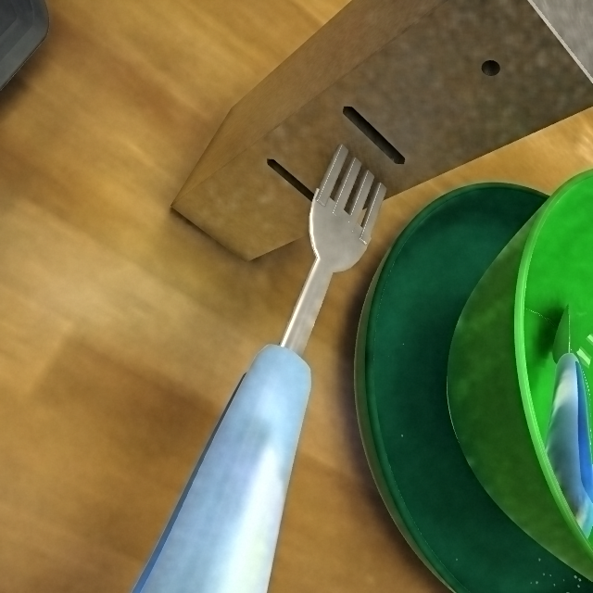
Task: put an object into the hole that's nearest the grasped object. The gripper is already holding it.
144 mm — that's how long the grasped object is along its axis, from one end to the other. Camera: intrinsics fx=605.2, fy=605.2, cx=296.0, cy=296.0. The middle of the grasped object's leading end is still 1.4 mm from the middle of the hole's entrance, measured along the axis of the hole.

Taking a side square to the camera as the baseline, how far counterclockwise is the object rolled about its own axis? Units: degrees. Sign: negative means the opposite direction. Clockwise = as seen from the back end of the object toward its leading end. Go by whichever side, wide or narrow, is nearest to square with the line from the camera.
-30.8

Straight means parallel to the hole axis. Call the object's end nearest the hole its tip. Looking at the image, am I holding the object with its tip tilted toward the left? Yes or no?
Yes

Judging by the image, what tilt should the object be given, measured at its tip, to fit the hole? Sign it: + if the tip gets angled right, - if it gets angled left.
2.0°

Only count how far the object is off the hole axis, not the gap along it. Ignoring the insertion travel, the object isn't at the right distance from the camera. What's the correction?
Bring it closer to the camera.

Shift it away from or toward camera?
Toward

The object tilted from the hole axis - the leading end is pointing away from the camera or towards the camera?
away

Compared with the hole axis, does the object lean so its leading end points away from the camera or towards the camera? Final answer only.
away
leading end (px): [363, 166]
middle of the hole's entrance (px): [374, 136]
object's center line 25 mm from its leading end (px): [333, 241]
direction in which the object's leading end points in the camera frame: [0.32, -0.79, 0.52]
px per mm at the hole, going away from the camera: 3.0
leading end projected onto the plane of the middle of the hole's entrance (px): [365, 162]
